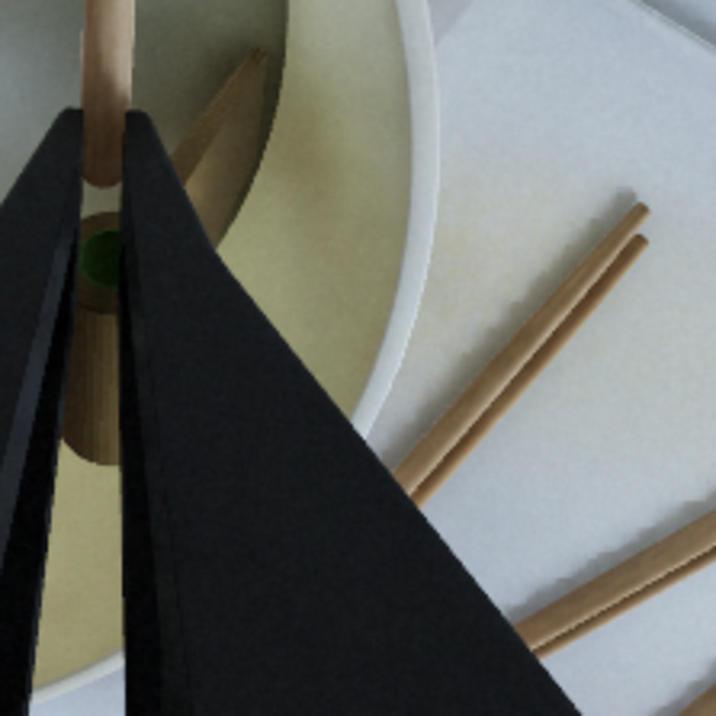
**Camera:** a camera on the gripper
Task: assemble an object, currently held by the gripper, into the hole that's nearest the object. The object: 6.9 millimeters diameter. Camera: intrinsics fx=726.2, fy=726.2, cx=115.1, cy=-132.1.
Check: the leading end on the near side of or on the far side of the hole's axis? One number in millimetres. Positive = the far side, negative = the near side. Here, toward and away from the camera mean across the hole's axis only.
-0.1

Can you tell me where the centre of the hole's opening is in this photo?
[116, 257]

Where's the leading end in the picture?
[102, 174]

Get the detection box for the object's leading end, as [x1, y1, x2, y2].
[78, 158, 126, 191]

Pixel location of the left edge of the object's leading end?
[78, 173]

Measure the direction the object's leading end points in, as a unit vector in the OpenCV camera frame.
[-0.03, 0.95, 0.30]

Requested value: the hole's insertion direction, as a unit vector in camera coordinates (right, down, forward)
[-0.03, 0.95, 0.30]

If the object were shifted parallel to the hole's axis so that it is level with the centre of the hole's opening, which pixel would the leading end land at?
[100, 257]
